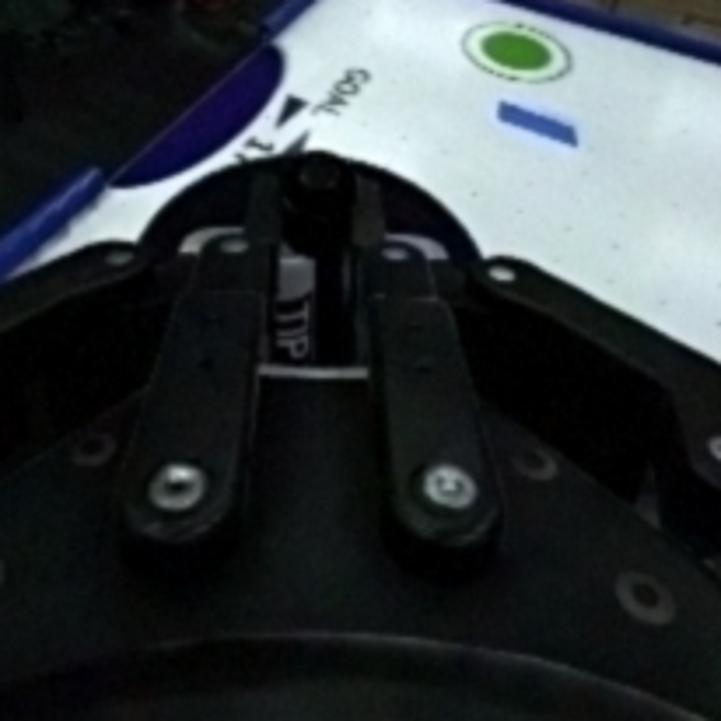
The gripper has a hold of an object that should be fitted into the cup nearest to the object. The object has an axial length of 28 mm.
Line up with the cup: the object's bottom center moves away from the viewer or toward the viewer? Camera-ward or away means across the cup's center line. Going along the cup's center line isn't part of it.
toward

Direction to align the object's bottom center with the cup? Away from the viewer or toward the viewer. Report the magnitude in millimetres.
9 mm toward

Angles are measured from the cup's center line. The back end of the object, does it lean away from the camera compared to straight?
No

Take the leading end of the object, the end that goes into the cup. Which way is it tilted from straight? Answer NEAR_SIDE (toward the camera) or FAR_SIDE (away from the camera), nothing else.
FAR_SIDE

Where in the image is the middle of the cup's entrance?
[312, 269]

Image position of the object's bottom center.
[313, 230]

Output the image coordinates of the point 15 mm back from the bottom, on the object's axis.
[316, 201]

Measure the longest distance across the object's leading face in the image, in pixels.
65

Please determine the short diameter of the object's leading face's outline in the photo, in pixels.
58

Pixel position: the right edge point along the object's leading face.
[345, 233]

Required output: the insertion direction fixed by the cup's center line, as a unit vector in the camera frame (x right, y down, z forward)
[-0.08, 0.71, 0.70]

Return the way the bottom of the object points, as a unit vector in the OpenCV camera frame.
[-0.06, 0.47, 0.88]

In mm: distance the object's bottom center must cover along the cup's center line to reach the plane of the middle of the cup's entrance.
5 mm

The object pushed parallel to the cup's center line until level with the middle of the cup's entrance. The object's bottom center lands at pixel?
[312, 243]

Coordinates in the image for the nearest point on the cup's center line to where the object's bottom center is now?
[313, 256]
